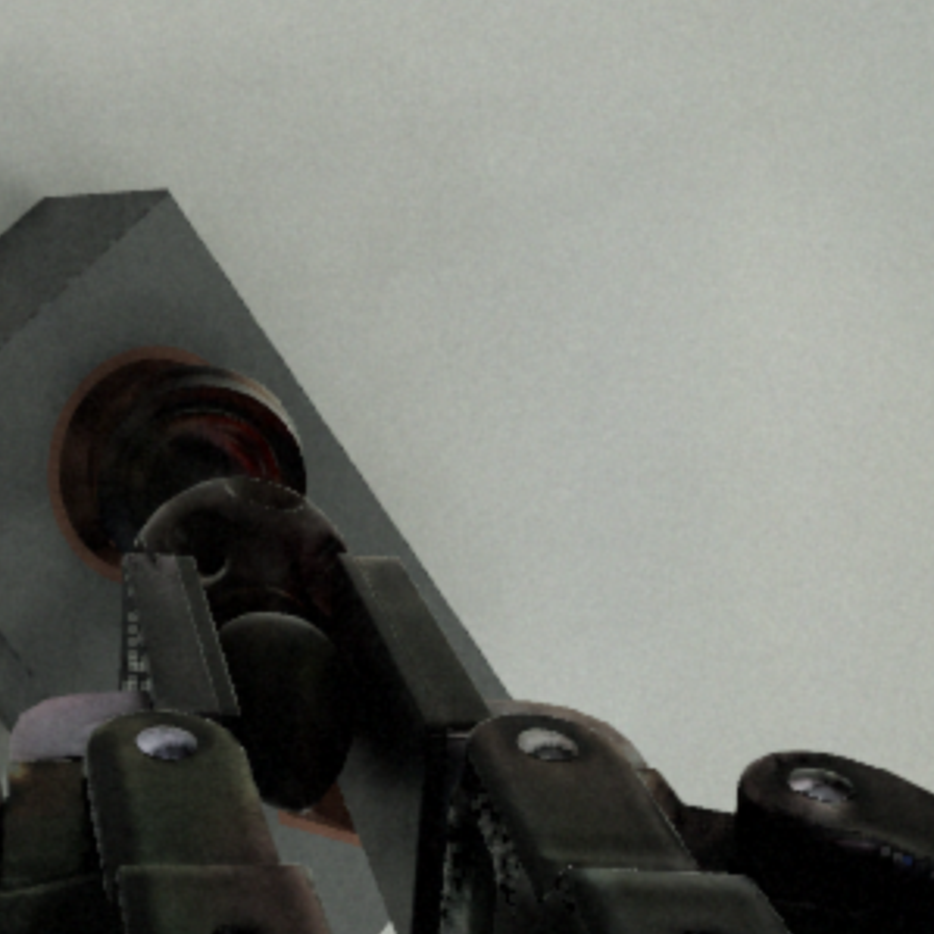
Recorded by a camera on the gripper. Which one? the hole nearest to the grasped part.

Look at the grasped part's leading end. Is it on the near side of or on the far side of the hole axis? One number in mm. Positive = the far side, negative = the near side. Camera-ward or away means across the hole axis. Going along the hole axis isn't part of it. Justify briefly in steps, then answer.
Leading end at [193, 466], hole at [154, 465]
Gap along the axis ≈ 6.9 mm
Pushed straight in, it lands at [167, 460]
Its miss has a component of 12.2 px to the far side
Scale that way ≈ 5.91 px/mm
Offset = 12.2 / 5.91 = 2.1 mm
Answer: 2.1
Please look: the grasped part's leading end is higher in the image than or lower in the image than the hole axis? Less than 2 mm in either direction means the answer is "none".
none
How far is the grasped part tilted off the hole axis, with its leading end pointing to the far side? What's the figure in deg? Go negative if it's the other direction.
22
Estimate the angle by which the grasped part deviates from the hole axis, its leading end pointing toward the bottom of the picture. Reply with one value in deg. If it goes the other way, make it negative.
-16
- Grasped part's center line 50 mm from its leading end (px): [250, 609]
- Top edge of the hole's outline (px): [175, 360]
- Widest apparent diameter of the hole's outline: 217 px
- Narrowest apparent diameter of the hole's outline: 182 px
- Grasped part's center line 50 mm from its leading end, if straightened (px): [433, 518]
